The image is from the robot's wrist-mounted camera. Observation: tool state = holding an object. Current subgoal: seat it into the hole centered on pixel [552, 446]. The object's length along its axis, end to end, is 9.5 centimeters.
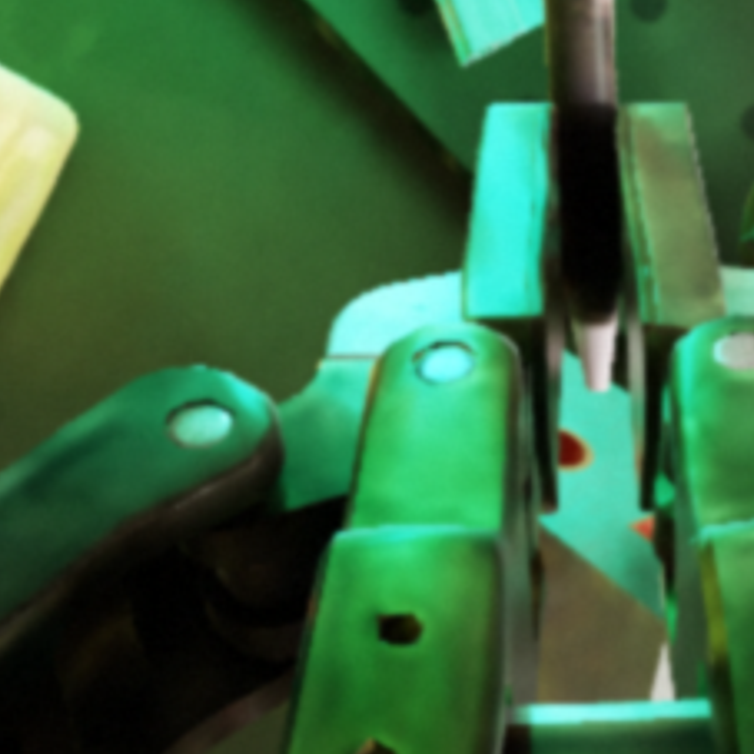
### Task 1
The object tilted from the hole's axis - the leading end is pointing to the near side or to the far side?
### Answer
near side
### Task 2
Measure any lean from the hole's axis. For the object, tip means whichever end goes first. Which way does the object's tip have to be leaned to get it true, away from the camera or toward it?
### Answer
Away
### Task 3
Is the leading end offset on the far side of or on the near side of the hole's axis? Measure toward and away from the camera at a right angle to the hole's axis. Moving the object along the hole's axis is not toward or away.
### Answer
near side
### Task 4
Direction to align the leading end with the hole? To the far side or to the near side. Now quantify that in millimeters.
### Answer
far side, 7.3 mm
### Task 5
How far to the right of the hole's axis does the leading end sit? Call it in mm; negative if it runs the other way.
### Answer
3.8
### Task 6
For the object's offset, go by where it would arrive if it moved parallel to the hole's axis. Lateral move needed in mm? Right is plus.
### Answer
-3.8 mm
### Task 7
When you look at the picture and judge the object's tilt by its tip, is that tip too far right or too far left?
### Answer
The tip is too far right.
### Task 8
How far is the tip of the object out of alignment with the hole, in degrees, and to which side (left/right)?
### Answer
12 degrees, right
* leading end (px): (597, 389)
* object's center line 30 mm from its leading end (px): (583, 119)
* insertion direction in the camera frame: [-0.14, 0.86, 0.49]
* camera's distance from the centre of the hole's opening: 17.9 cm
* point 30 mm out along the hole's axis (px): (592, 213)
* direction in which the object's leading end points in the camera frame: [0.06, 0.91, 0.40]
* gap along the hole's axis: 12.8 mm
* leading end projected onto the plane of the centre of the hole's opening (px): (579, 486)
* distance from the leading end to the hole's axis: 8.2 mm
